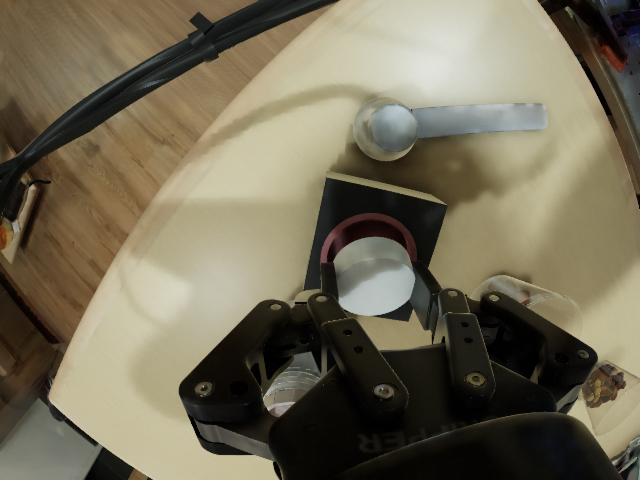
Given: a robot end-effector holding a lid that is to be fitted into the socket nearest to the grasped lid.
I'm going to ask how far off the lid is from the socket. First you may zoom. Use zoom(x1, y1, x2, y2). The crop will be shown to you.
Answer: zoom(300, 170, 440, 310)
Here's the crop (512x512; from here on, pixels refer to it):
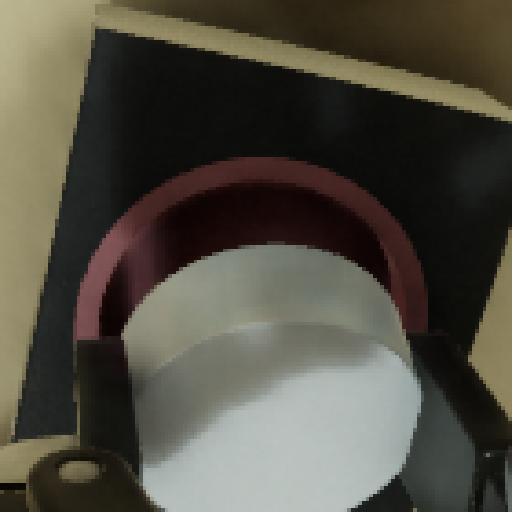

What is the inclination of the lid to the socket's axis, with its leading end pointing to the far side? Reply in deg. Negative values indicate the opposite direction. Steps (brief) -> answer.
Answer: Leading end at (261, 358)
10 mm back along its center line: (268, 404)
If it were straight, that would be at (269, 387)
The difference has a component of 18.2 px to the far side
At about 6.07 px/mm, that's 18.2 / 6.07 = 3.0 mm
Its rear end leans asin(3.0 / 10) = 17° that way, so its leading end points to the near side
Answer: -17

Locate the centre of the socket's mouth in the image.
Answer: (254, 332)

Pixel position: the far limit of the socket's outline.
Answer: (293, 460)

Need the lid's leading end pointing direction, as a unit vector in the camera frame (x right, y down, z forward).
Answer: [0.01, -0.61, 0.80]

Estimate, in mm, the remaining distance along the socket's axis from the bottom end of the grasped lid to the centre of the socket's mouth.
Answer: 9.3 mm

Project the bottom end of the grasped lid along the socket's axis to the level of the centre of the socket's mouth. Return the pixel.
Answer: (253, 335)
